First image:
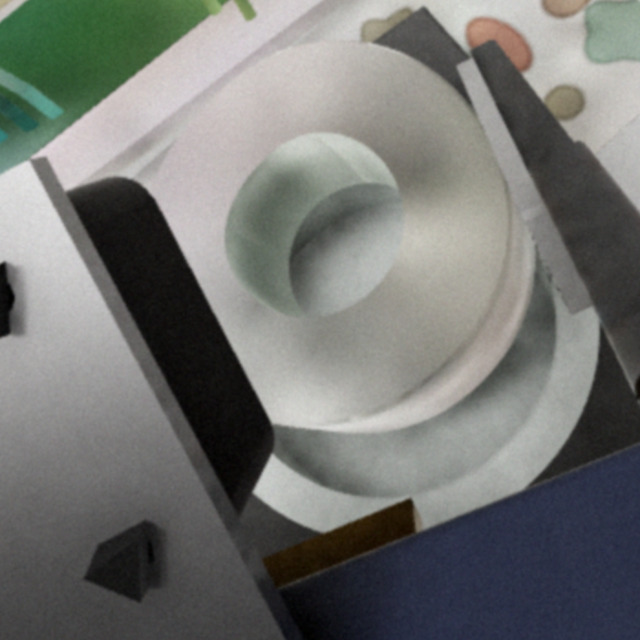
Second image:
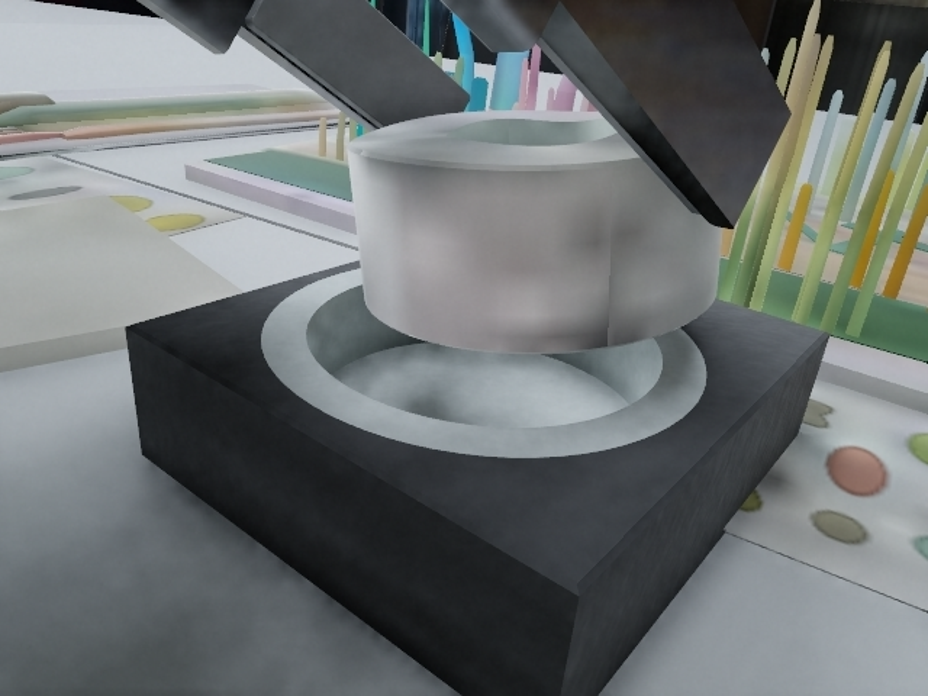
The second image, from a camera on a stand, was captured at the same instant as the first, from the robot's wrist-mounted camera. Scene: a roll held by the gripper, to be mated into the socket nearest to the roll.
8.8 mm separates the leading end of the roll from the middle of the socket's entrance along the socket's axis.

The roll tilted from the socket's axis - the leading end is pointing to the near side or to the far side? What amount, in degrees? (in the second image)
1° to the near side

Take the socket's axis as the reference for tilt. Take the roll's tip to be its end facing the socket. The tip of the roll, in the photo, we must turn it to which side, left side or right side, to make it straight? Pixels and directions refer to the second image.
left

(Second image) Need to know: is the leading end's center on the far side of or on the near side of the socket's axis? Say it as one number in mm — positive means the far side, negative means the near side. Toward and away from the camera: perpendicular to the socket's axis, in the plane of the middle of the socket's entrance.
+6.0

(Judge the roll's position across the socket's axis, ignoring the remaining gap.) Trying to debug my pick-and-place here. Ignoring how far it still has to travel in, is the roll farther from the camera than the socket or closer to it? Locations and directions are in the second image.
Farther
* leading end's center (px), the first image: (364, 260)
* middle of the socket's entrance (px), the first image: (384, 323)
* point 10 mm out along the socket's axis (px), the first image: (373, 309)
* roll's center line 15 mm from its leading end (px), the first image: (339, 243)
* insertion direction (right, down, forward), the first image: [0.24, 0.37, 0.90]
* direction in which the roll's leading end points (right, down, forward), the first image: [0.31, 0.25, 0.92]
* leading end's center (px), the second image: (536, 284)
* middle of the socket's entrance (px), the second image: (485, 333)
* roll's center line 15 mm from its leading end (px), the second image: (535, 207)
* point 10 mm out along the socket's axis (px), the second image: (490, 284)
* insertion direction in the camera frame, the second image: [-0.08, 0.90, 0.43]
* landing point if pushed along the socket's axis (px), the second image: (531, 326)
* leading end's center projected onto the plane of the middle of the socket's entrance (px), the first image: (374, 274)
